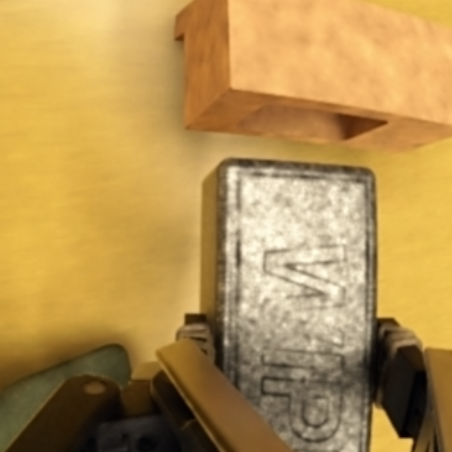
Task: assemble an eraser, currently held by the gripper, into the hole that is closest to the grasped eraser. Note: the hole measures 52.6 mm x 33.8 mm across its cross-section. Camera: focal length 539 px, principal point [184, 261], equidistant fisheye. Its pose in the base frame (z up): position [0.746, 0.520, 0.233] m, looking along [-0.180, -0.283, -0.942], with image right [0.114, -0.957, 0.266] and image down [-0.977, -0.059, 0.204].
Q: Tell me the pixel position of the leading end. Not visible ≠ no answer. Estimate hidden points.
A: [286, 169]
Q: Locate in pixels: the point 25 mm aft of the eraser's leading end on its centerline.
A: [287, 248]
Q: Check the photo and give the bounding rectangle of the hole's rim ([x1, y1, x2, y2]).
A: [230, 102, 392, 141]
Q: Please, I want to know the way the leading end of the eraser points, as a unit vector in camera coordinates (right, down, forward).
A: [0.01, -1.00, 0.04]
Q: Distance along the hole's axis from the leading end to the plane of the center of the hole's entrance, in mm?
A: 23.5 mm
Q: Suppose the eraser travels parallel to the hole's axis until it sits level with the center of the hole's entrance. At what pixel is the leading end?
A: [283, 98]
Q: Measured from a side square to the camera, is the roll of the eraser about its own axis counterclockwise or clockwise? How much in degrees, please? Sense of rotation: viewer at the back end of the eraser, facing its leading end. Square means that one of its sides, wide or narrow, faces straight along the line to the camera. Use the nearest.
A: clockwise, 19°
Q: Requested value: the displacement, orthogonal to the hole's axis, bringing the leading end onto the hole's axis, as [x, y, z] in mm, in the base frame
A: [-4.1, -22.7, -21.7]
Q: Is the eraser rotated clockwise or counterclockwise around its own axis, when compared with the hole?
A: counterclockwise
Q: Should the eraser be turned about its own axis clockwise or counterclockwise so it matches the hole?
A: clockwise
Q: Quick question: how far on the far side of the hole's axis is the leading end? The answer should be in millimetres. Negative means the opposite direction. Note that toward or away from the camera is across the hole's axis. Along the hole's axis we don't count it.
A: -30.4
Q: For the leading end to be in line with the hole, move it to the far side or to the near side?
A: far side
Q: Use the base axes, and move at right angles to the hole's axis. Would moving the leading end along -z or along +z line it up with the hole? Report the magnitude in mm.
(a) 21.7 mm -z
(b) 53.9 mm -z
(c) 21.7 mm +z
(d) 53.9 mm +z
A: a
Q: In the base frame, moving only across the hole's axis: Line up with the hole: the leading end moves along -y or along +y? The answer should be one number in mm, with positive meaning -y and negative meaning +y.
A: 22.7
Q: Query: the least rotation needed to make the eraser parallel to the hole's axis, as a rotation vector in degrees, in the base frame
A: [0, 0, 1]
